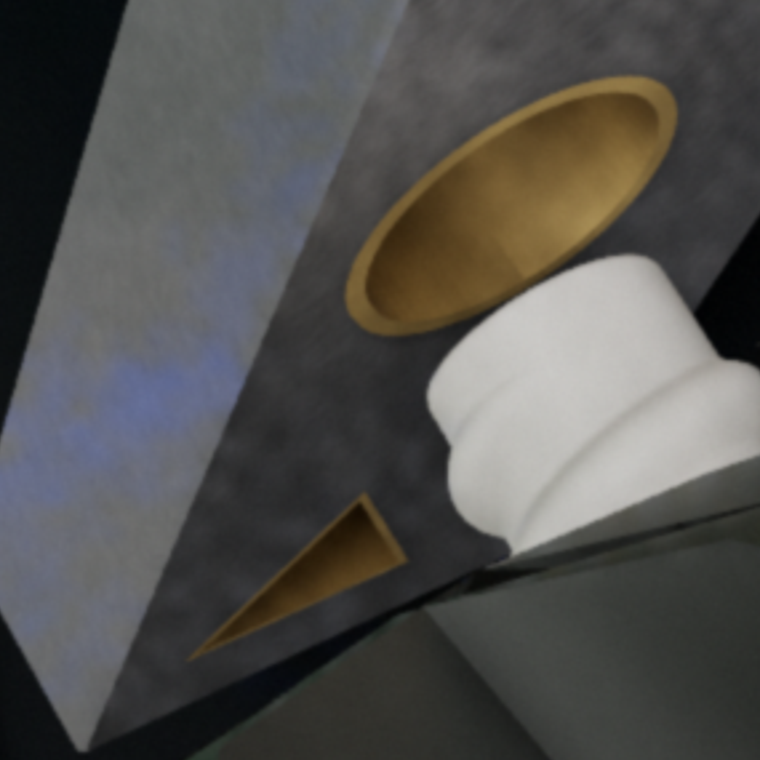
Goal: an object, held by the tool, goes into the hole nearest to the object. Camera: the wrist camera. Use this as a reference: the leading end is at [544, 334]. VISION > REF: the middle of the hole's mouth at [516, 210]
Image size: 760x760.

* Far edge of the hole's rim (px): [551, 262]
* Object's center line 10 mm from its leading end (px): [612, 444]
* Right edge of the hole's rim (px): [657, 111]
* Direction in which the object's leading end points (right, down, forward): [-0.53, -0.78, 0.34]
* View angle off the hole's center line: 67°
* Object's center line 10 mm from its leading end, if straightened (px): [618, 440]
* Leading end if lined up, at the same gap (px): [584, 304]

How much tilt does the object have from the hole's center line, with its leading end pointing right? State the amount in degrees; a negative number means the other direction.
3

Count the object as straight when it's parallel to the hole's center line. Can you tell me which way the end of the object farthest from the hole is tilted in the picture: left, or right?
Left
